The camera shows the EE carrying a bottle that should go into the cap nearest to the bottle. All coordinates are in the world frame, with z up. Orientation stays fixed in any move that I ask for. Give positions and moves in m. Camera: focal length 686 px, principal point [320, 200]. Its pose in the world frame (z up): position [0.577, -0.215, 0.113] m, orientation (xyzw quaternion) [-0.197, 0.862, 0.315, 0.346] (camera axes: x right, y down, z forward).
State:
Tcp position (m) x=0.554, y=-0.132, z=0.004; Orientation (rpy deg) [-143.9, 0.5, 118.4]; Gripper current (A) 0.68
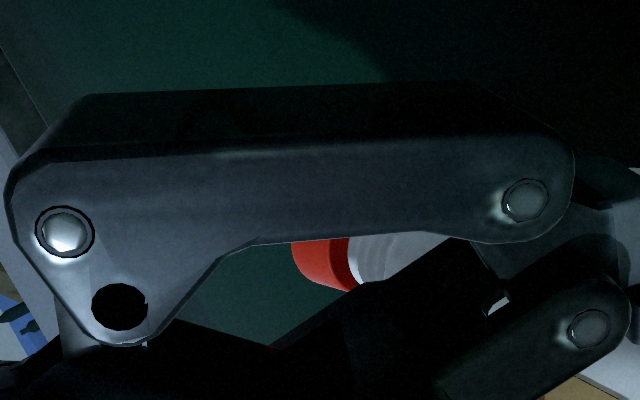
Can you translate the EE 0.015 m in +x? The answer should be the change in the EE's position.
x=0.015, y=0.000, z=0.000

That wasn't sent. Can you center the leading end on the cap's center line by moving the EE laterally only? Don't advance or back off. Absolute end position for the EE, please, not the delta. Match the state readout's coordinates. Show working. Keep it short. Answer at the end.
Now at x=0.554, y=-0.132, z=0.004
Move by x=-0.003, y=0.005, z=-0.007
x: 0.554 - 0.003 = 0.551
y: -0.132 + 0.005 = -0.127
z: 0.004 - 0.007 = -0.003
Final answer: x=0.551, y=-0.127, z=-0.003
